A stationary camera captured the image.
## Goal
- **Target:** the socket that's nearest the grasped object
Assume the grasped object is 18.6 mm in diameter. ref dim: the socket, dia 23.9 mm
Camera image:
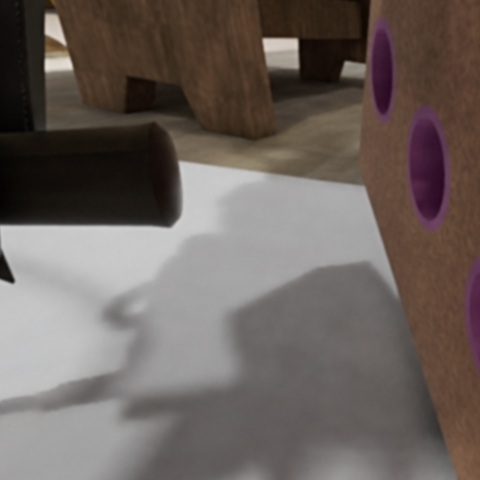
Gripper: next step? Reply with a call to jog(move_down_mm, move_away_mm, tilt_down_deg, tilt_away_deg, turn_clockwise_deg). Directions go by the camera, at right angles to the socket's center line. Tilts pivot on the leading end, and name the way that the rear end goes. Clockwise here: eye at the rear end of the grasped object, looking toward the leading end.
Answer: jog(1.0, 4.3, 1, 1, 0)
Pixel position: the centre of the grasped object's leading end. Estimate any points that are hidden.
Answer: [177, 175]
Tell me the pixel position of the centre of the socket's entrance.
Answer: [425, 170]
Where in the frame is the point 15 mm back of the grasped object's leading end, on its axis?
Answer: [70, 178]
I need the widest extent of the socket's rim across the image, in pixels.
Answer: 105
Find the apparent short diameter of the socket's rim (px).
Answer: 35
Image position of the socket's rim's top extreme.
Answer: [422, 116]
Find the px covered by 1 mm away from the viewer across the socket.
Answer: 1.4
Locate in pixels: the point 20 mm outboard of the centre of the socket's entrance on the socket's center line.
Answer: [338, 174]
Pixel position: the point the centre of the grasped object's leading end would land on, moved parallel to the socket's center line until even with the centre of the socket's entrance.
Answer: [431, 165]
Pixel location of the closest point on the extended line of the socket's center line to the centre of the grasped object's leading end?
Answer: [182, 181]
